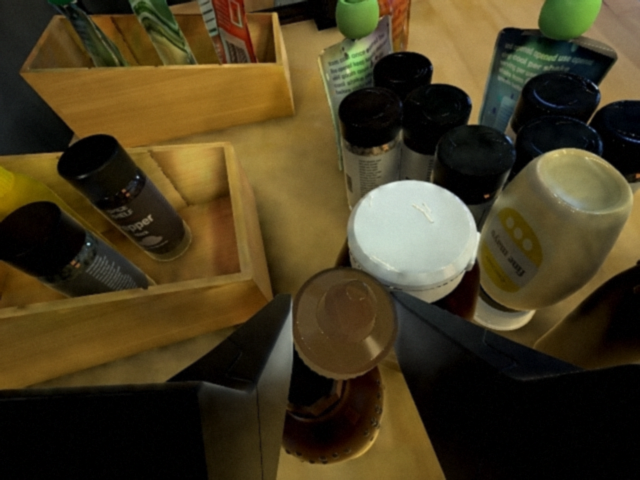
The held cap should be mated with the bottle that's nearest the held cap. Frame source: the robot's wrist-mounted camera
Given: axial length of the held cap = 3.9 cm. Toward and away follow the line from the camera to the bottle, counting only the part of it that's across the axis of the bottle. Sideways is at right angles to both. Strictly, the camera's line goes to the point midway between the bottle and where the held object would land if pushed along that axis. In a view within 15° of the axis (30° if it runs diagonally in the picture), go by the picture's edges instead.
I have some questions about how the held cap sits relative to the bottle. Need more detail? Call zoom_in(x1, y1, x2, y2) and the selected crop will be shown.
zoom_in(230, 190, 480, 440)
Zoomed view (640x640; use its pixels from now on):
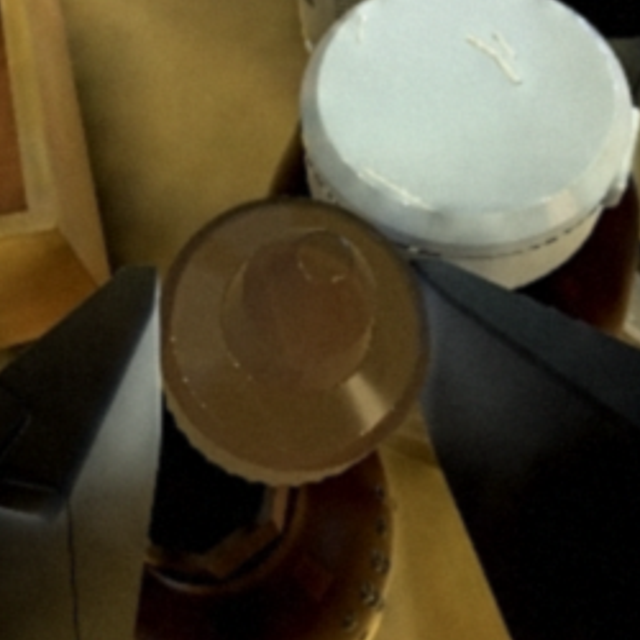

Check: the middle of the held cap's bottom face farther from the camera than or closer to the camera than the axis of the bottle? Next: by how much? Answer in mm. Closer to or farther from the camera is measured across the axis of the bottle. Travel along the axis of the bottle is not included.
farther, 4 mm

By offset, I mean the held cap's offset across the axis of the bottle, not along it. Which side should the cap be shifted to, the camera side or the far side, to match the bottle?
The camera side, 4 mm.
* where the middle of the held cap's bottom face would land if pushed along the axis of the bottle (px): (285, 372)

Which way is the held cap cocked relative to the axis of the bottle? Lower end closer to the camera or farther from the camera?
farther

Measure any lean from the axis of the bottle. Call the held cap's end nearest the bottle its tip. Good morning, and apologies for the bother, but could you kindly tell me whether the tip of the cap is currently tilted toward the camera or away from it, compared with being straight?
Away
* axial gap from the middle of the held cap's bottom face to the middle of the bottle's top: 7 mm
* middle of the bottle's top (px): (188, 460)

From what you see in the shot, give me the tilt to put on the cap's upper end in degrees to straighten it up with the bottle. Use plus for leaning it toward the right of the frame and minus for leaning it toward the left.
-7°

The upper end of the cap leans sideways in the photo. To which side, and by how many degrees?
Right, 7°
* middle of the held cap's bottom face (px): (280, 354)

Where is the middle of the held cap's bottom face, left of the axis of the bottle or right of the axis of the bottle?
right

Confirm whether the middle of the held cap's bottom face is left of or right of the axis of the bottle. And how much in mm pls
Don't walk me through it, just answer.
right, 16 mm
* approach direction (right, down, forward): [0.14, 0.53, 0.84]
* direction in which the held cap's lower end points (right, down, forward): [-0.05, 0.44, 0.90]
